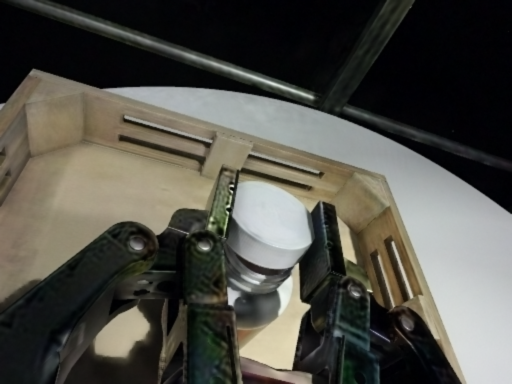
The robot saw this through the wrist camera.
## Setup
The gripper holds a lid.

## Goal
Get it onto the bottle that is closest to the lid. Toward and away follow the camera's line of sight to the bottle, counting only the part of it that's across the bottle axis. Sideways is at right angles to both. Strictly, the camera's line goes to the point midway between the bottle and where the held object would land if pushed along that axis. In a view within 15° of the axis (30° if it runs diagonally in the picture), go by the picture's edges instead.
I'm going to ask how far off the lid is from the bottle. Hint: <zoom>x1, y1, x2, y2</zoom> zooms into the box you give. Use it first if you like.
<zoom>180, 140, 360, 320</zoom>
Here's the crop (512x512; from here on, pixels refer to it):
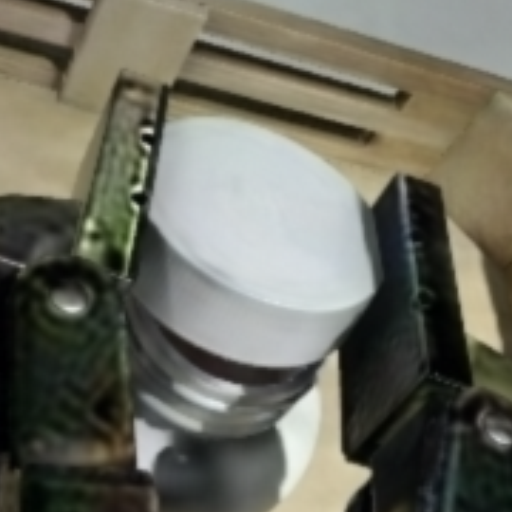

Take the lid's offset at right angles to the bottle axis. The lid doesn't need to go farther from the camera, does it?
Yes, it does.

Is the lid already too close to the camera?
Yes

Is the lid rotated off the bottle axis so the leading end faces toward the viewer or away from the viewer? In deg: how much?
10° toward

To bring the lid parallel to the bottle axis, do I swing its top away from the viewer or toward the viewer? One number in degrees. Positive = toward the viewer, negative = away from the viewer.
10

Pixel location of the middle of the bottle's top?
[236, 293]

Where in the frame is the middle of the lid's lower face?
[232, 260]

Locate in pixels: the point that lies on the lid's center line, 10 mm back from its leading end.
[259, 211]

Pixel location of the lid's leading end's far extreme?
[279, 202]

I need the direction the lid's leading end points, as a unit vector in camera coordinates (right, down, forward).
[-0.38, 0.76, 0.54]

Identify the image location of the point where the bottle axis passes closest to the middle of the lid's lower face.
[265, 255]

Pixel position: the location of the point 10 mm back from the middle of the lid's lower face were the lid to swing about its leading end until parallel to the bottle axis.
[260, 221]
